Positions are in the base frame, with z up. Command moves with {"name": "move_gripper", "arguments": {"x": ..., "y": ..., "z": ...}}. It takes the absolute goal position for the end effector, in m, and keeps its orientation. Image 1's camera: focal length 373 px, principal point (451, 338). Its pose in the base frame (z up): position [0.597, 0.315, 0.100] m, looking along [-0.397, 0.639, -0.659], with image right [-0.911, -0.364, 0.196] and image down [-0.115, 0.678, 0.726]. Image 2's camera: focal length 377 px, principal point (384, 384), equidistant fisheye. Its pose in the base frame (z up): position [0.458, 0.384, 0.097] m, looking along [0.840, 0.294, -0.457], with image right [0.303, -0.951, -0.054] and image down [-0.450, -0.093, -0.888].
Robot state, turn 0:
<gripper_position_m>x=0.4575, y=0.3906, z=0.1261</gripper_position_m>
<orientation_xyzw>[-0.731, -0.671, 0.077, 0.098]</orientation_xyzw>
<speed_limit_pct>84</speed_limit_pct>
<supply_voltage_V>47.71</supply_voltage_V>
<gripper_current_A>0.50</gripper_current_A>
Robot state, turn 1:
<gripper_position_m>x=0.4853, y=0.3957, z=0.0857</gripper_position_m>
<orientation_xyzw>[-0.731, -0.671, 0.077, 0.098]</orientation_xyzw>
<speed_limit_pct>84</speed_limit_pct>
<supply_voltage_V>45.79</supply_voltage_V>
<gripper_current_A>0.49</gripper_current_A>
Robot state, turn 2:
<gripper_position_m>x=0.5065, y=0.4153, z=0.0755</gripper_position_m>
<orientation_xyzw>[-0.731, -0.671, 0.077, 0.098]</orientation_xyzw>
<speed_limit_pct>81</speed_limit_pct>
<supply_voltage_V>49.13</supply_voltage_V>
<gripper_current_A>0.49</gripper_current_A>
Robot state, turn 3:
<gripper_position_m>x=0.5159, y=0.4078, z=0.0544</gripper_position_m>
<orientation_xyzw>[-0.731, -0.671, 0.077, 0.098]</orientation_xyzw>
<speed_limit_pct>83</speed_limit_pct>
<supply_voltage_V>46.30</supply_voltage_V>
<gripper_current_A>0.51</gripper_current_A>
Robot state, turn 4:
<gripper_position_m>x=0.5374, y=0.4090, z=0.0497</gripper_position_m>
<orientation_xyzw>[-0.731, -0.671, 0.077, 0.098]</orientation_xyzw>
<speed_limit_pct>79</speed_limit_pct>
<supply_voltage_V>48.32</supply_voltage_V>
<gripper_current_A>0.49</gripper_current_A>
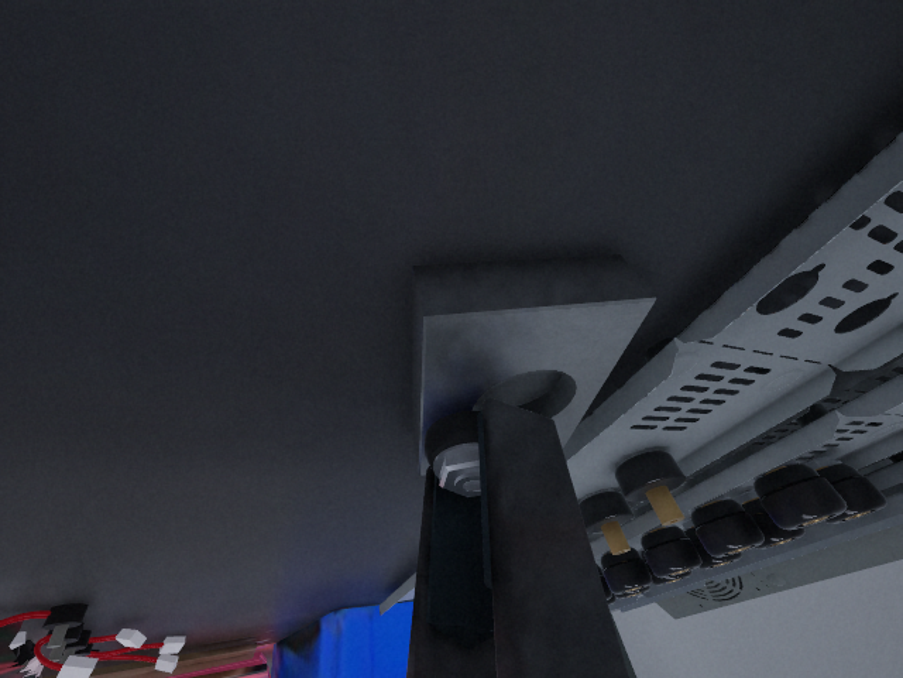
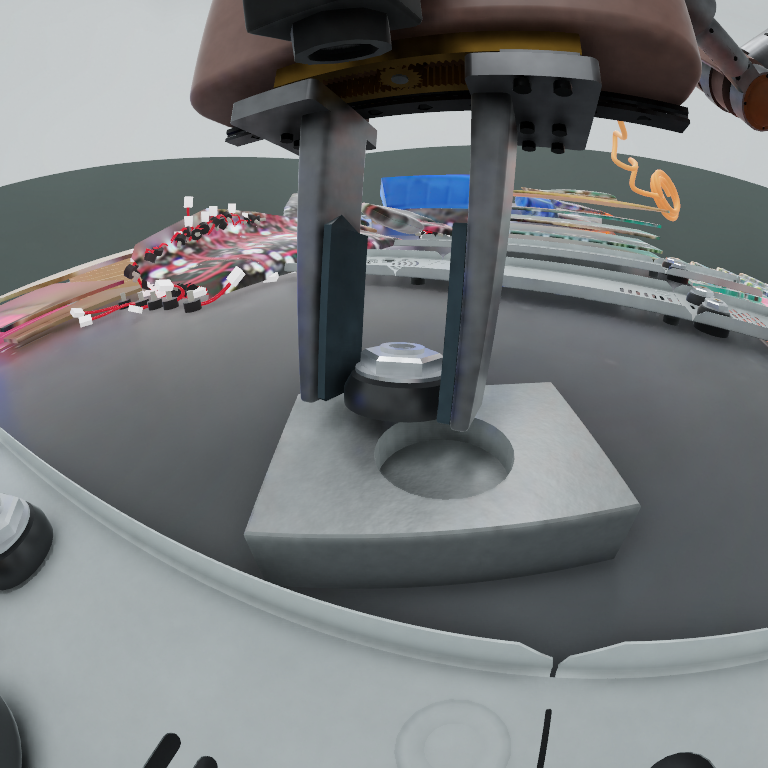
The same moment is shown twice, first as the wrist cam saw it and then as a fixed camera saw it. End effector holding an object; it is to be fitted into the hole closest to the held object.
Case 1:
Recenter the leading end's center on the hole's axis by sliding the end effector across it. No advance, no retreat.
{"name": "move_gripper", "arguments": {"x": 0.5247, "y": 0.3946, "z": 0.0497}}
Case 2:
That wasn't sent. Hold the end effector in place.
{"name": "move_gripper", "arguments": {"x": 0.5374, "y": 0.4090, "z": 0.0497}}
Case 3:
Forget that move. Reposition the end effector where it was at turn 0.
{"name": "move_gripper", "arguments": {"x": 0.4575, "y": 0.3906, "z": 0.1261}}
